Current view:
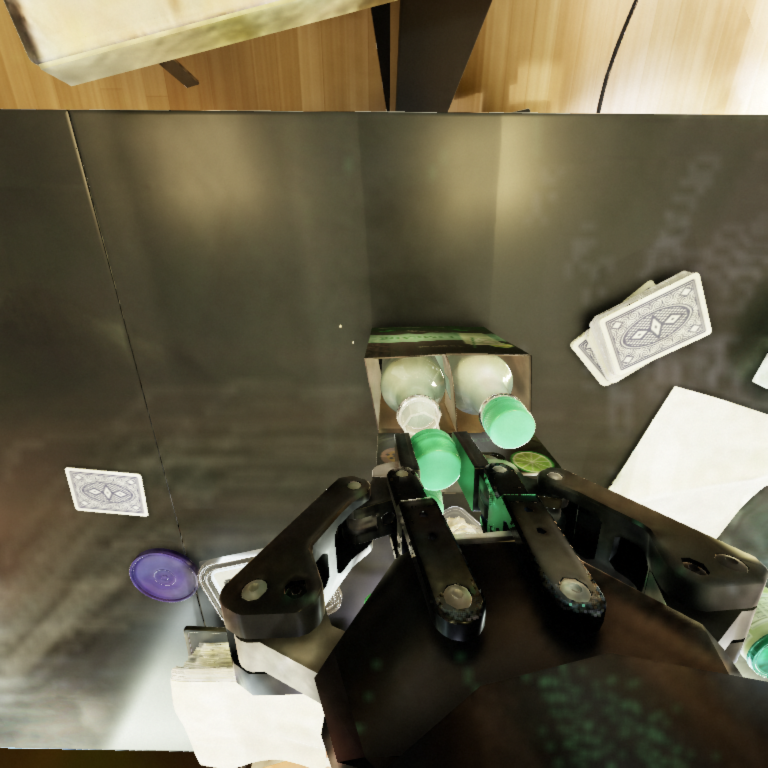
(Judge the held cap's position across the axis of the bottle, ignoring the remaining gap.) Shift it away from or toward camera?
Toward
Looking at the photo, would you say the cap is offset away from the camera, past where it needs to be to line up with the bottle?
Yes
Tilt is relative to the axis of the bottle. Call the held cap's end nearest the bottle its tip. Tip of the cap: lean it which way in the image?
Right
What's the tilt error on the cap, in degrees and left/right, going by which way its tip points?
3° left
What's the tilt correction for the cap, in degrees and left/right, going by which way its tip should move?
3° right
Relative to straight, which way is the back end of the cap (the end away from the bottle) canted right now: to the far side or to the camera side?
Far side
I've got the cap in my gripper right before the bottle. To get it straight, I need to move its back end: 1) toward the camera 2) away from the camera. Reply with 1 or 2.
1
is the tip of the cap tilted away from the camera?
no
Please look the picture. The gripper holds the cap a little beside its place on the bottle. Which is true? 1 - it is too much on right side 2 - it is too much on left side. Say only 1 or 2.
1
